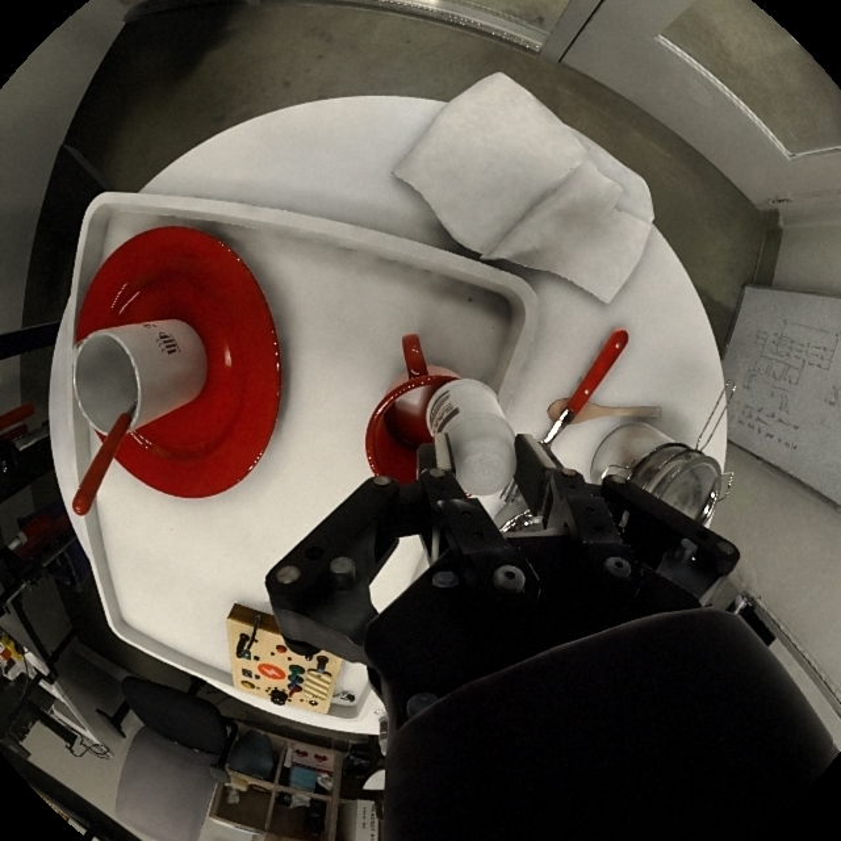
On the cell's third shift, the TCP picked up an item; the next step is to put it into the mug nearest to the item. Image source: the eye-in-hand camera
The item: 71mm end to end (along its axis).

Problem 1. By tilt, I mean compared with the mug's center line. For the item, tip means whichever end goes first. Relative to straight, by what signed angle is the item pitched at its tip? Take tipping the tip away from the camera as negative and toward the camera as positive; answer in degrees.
+3°

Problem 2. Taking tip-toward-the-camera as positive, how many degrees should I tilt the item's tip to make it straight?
-3 degrees

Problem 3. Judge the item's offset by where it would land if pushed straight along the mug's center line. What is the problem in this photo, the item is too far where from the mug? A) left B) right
B

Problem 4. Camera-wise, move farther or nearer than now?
Farther

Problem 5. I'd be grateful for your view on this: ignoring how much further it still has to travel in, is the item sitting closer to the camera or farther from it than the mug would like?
closer

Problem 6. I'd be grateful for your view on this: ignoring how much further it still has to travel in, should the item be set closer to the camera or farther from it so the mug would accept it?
farther
